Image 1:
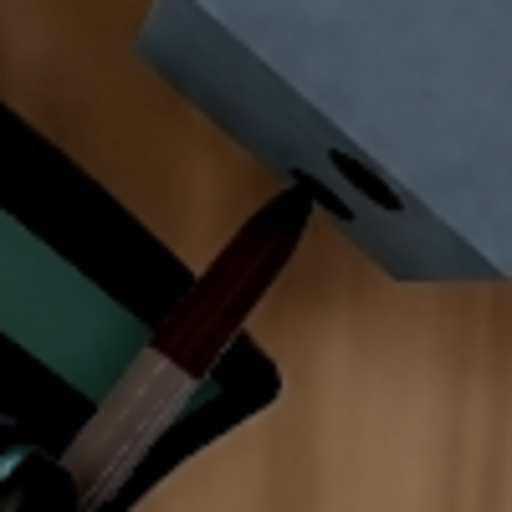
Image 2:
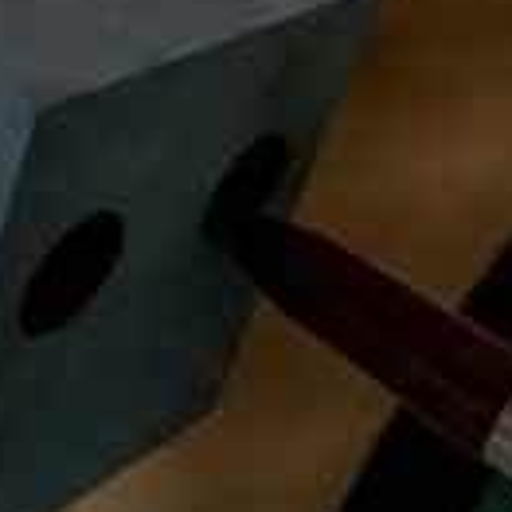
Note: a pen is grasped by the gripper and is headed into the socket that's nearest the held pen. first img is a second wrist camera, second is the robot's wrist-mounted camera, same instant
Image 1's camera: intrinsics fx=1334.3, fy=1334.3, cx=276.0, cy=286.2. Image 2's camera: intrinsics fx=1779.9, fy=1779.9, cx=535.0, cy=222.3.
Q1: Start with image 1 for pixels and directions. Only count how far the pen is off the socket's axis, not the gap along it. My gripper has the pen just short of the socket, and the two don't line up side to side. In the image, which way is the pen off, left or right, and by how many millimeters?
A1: Left, 2.5 mm
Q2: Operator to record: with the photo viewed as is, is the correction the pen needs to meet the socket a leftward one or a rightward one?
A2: Rightward
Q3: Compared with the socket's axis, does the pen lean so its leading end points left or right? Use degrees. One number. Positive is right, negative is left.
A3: -2
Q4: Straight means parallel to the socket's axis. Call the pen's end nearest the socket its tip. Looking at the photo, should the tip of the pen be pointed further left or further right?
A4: It should be pointed further right.
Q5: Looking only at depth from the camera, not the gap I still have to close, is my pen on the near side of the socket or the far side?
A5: It's on the near side.
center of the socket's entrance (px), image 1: (322, 195)
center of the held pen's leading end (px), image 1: (308, 185)
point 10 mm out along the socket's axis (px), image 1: (281, 244)
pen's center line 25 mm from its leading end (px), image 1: (209, 315)
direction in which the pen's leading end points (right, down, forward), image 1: [0.60, -0.79, 0.16]
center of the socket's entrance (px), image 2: (245, 188)
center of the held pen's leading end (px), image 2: (228, 223)
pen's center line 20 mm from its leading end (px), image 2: (391, 332)
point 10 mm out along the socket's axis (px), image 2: (325, 243)
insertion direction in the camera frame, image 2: [-0.81, -0.54, 0.22]
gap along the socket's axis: 0.8 mm
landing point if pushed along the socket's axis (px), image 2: (222, 218)
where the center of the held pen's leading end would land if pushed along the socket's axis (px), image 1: (311, 181)
